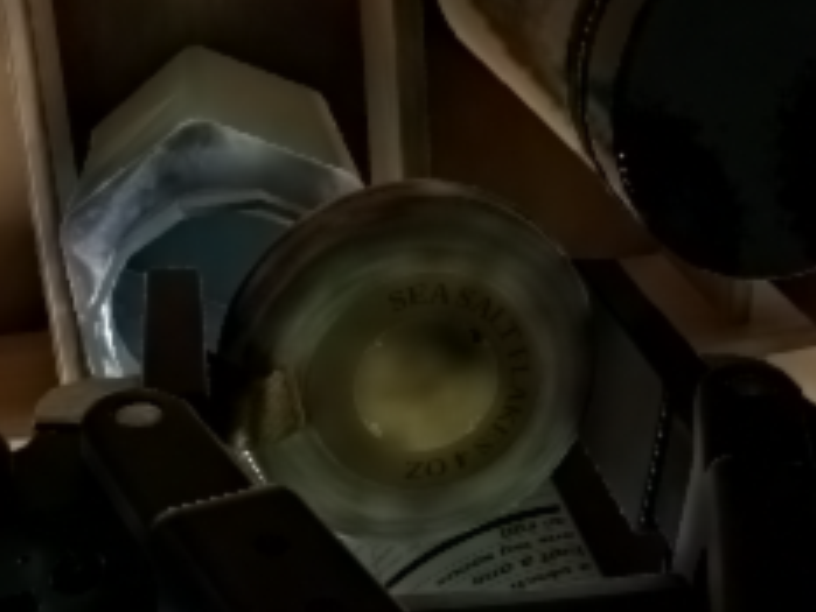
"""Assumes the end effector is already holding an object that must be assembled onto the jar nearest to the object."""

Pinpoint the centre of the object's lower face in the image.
[407, 363]

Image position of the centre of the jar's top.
[236, 341]

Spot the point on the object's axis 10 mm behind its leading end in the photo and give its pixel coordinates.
[422, 395]

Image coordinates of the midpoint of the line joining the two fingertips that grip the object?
[376, 318]

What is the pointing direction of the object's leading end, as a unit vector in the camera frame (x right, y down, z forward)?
[-0.04, -0.27, 0.96]

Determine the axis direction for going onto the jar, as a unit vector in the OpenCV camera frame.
[-0.04, -0.33, 0.94]

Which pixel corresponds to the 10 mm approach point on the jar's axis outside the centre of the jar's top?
[241, 373]

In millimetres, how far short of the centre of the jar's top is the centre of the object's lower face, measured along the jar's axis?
20.2 mm

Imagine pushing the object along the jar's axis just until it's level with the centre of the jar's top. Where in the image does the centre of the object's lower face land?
[380, 299]

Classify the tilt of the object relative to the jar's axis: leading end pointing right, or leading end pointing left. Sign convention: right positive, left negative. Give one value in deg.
-1

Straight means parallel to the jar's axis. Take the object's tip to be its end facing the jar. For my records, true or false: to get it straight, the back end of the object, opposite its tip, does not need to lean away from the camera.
False

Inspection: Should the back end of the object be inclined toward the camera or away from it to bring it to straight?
The back end should be inclined 3° away from the camera.
